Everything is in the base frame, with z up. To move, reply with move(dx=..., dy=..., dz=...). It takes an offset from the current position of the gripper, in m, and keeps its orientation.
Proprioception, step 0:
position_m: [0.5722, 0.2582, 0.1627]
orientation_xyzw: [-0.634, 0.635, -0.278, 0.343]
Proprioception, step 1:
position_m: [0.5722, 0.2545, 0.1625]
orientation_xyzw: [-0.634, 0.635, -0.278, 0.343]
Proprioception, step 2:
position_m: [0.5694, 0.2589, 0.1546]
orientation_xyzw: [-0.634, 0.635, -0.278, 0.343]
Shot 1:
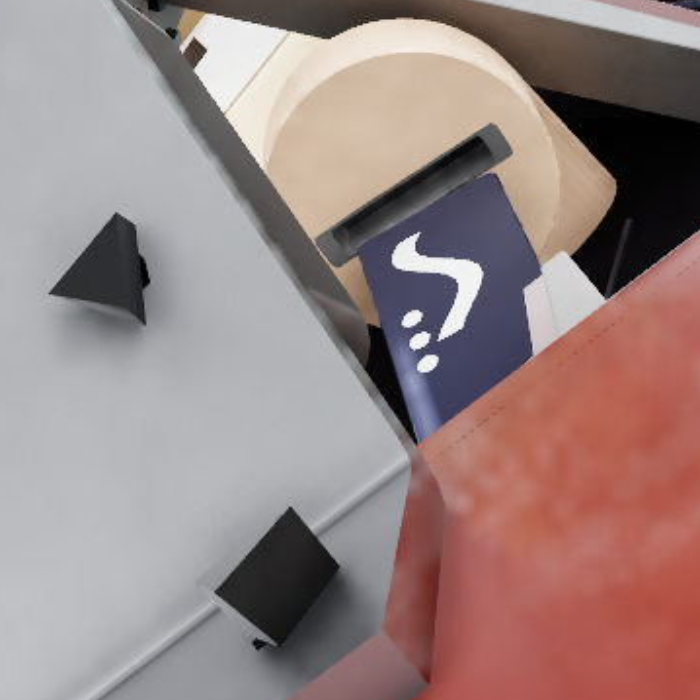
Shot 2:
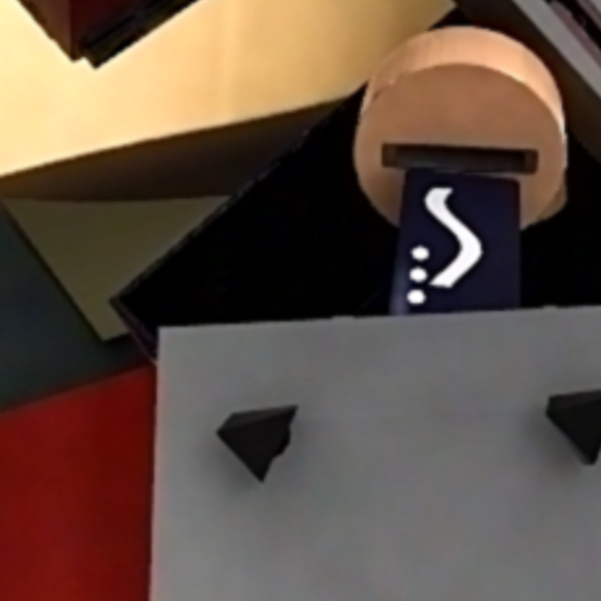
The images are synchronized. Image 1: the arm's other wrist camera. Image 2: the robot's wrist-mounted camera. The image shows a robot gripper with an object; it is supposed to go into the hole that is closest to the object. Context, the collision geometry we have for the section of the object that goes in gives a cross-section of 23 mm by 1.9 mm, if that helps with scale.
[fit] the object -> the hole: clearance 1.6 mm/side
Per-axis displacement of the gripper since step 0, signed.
[-0.0028, 0.0007, -0.0081]
